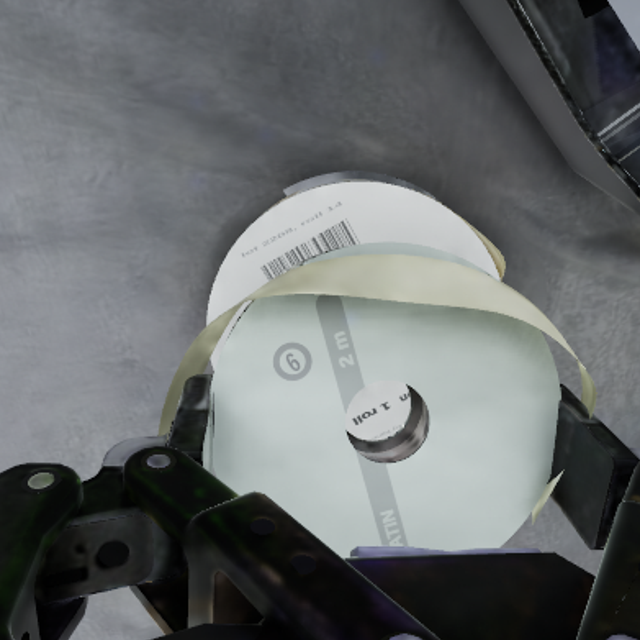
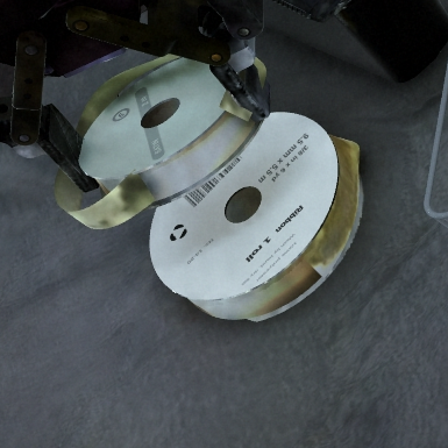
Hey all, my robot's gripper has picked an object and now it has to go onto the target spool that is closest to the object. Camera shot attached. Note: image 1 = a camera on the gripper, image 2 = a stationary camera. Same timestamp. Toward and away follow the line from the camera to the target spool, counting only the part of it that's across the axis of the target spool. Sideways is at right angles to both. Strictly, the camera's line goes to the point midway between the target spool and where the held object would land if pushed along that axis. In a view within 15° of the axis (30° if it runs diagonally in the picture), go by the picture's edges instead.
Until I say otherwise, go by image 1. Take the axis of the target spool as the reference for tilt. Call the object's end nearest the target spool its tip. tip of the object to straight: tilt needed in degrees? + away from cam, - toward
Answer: -14°

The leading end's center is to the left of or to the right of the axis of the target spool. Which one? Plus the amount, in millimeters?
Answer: 0.9 mm left

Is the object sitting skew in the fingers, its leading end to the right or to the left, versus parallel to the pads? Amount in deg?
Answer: 0 deg

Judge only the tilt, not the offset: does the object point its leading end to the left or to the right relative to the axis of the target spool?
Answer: Left

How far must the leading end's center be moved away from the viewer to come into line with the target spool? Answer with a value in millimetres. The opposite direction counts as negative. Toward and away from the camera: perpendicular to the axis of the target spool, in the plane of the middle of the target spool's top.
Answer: -0.2
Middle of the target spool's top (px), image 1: [357, 335]
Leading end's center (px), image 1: [373, 403]
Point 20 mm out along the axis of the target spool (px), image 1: [364, 361]
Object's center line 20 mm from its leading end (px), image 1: [387, 422]
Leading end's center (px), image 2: [183, 147]
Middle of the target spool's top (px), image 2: [241, 204]
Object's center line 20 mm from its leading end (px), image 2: [159, 112]
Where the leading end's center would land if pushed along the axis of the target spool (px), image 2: [240, 205]
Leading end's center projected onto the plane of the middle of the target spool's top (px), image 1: [354, 337]

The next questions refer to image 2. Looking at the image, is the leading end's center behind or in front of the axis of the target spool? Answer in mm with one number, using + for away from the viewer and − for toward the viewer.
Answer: 0.0
